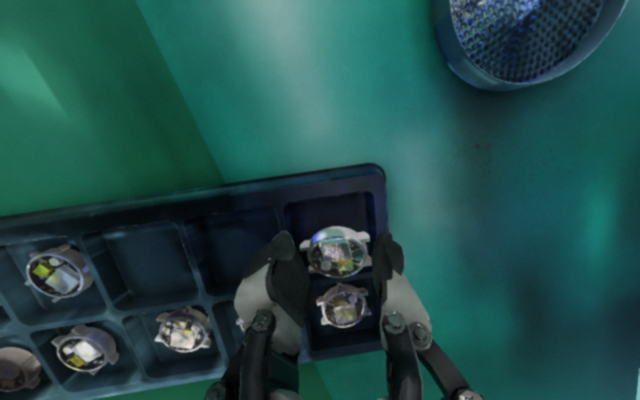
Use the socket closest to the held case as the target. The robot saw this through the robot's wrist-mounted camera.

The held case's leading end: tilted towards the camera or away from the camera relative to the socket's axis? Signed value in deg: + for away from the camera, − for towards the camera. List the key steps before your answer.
If it were straight, the held case would be seen about 29° from end-on
It's seen about 43° from end-on
Its rear end leans 43 - 29 = 14° away from the camera, so its leading end points towards the camera
Answer: -14
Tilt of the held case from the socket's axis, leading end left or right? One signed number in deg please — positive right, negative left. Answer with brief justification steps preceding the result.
Leading end at (336, 247)
10 mm back along its center line: (337, 258)
If it were straight, that would be at (339, 255)
The difference has a component of 3.0 px left
At about 1.66 px/mm, that's 3.0 / 1.66 = 1.8 mm
Its rear end leans asin(1.8 / 10) = 10° that way, so its leading end points right
Answer: 10
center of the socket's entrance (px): (333, 239)
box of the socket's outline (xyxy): [282, 190, 378, 283]
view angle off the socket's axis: 27°
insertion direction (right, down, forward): [-0.07, -0.27, 0.96]
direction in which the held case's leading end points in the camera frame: [0.05, -0.52, 0.86]
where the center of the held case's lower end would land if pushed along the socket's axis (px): (333, 237)
